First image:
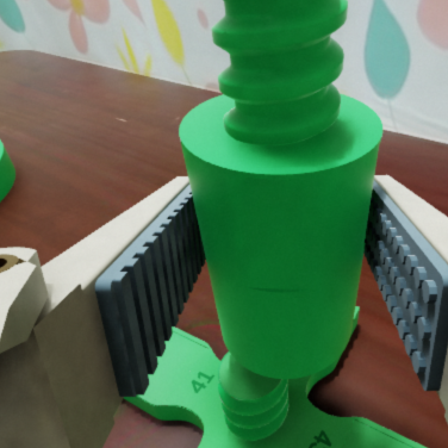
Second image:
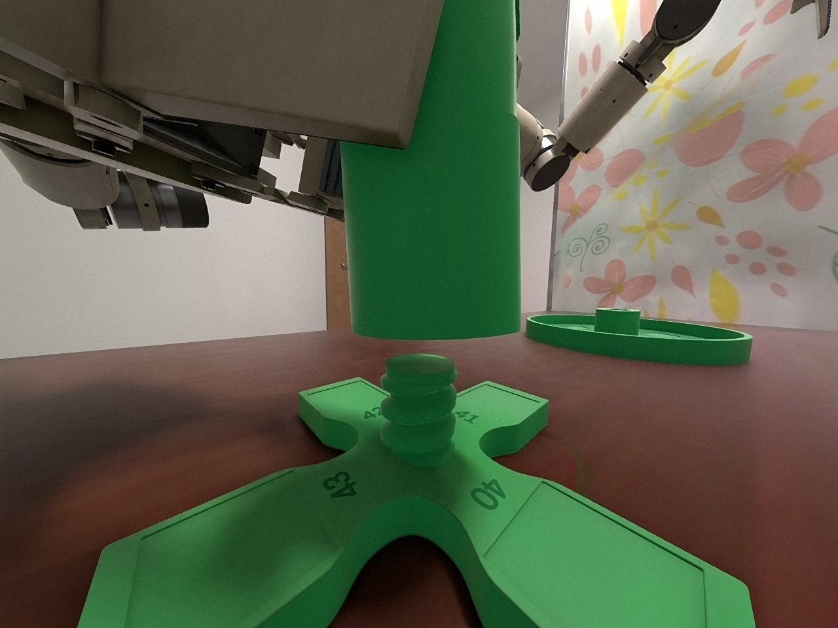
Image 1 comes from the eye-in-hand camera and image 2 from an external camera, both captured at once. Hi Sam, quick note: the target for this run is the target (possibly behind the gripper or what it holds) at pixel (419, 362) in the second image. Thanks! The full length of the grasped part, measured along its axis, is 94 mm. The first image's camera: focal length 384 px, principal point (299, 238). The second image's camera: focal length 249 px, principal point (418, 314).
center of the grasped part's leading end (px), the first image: (287, 318)
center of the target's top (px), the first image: (250, 368)
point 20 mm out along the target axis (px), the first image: (245, 329)
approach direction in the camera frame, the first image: [0.00, 0.79, 0.61]
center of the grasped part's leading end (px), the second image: (439, 323)
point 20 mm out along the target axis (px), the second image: (421, 297)
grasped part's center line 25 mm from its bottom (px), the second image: (435, 220)
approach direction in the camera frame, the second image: [-0.02, 0.99, 0.10]
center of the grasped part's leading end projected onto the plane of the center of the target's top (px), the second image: (437, 379)
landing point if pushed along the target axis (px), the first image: (287, 345)

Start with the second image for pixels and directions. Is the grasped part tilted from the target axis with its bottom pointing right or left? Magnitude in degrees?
3 degrees right

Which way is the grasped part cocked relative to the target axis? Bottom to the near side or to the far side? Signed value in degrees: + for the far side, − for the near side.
-1

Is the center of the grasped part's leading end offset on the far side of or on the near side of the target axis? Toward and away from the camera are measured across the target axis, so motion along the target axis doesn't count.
near side

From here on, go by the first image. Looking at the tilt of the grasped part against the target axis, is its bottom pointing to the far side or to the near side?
far side
